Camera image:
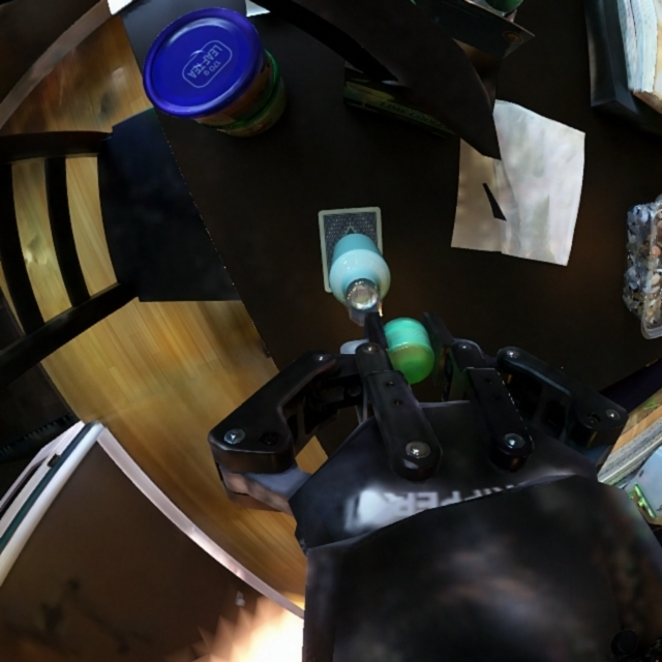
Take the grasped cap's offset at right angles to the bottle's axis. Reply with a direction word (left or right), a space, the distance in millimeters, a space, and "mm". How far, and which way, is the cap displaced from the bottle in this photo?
right 15.4 mm
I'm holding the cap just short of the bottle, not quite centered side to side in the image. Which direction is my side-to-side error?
Rightward.
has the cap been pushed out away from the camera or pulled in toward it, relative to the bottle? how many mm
pushed out away from the camera, 5.2 mm
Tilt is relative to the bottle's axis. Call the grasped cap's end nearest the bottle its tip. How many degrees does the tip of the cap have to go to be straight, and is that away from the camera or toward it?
8°, away from the camera
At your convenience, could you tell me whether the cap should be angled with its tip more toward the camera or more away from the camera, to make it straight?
Away
